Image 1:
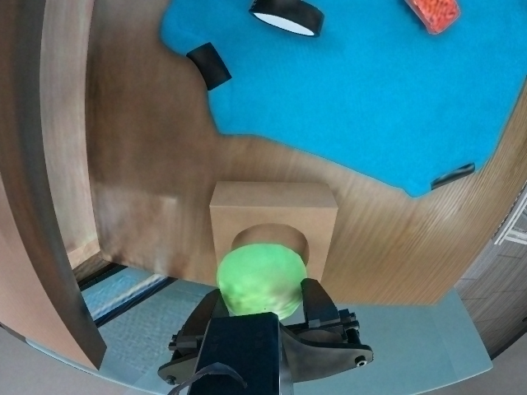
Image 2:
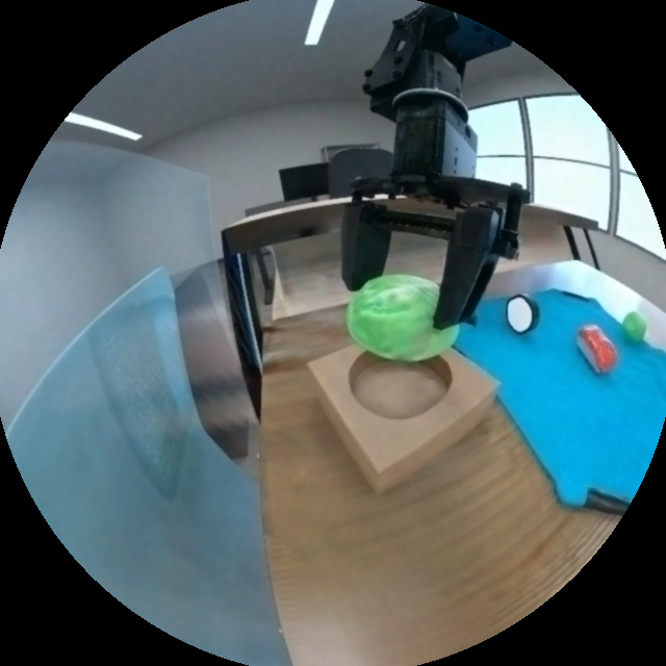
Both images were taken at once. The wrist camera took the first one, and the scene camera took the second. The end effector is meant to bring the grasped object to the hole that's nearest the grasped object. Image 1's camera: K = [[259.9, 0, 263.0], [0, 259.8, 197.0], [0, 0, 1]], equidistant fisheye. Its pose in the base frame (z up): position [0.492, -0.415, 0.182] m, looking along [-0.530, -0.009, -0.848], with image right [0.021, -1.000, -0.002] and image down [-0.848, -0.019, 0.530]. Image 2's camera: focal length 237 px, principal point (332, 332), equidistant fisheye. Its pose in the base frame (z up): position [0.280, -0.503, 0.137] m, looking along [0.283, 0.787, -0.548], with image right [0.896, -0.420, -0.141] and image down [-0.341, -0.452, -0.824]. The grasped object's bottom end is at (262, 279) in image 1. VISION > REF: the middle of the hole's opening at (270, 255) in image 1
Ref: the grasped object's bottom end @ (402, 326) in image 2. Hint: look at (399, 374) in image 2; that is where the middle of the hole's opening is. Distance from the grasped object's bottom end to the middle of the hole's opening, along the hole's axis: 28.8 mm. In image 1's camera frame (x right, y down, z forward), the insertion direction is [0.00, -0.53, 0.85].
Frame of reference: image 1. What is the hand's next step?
Swing the grasped object's rear end 6.2° to the far side, pivoting on its leading end. Shift the grasped object 6.1 mm right and 5.7 mm to the far side. Then push it straight in.
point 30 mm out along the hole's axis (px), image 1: (271, 285)
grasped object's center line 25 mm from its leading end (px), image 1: (263, 306)
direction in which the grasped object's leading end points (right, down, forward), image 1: [-0.03, -0.43, 0.90]
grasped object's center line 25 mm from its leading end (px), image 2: (407, 284)
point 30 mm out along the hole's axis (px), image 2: (401, 333)
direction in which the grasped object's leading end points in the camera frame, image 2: [0.03, 0.85, 0.53]
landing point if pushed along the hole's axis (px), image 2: (400, 365)
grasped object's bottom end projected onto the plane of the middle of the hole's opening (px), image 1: (262, 250)
